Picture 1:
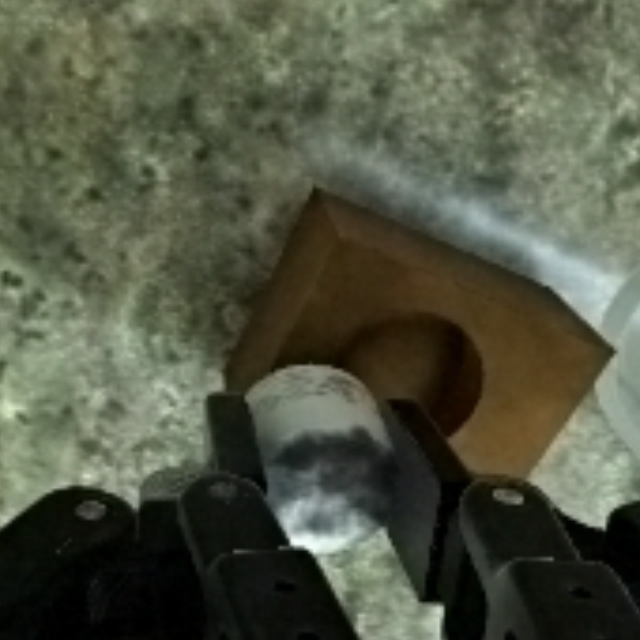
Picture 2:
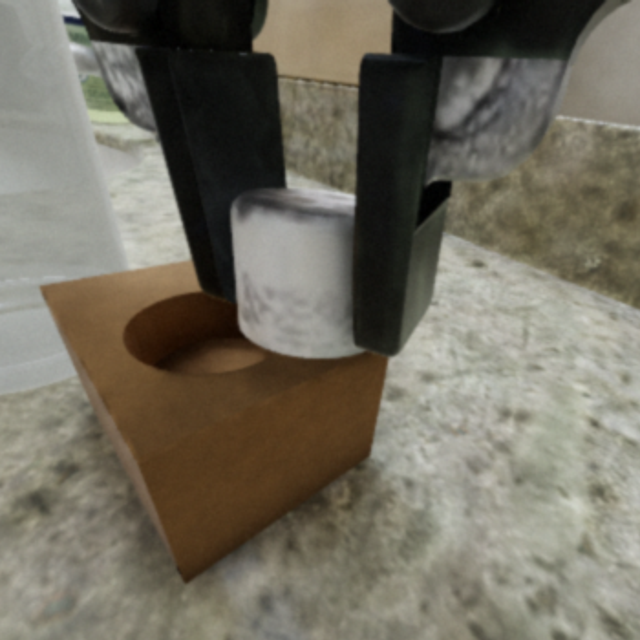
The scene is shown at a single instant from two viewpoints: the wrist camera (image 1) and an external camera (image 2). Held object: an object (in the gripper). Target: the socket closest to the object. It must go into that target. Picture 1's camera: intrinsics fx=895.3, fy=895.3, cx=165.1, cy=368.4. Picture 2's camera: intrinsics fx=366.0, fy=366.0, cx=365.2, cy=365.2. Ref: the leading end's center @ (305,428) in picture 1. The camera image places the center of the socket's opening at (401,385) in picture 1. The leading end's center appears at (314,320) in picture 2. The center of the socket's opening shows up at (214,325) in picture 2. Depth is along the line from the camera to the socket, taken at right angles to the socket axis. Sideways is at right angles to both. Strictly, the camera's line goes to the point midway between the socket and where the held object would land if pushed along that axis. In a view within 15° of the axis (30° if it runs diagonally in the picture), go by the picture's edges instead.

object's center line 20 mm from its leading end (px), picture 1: (321,491)
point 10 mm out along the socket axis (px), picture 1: (412,409)
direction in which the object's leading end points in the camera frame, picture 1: [-0.01, -0.49, 0.87]
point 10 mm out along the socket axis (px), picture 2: (207,278)
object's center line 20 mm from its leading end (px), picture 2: (319,213)
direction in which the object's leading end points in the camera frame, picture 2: [-0.11, 0.84, 0.52]
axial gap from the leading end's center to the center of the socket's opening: 3.6 mm
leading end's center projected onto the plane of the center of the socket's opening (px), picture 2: (314,336)
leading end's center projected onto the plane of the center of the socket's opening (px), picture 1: (303,419)
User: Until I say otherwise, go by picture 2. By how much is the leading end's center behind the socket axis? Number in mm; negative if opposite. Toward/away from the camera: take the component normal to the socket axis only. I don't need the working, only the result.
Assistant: -5.2
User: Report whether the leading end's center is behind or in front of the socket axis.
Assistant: in front
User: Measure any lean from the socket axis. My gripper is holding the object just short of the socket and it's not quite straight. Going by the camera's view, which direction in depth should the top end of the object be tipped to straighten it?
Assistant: Toward the camera
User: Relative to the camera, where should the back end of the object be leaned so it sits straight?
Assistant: Toward the camera
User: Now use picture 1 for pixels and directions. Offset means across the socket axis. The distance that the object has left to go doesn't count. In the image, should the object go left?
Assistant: No
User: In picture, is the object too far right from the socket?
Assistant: No
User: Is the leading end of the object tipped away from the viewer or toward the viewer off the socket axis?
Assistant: toward
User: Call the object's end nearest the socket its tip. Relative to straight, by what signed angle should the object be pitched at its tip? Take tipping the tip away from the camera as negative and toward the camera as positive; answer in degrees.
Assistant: -5°
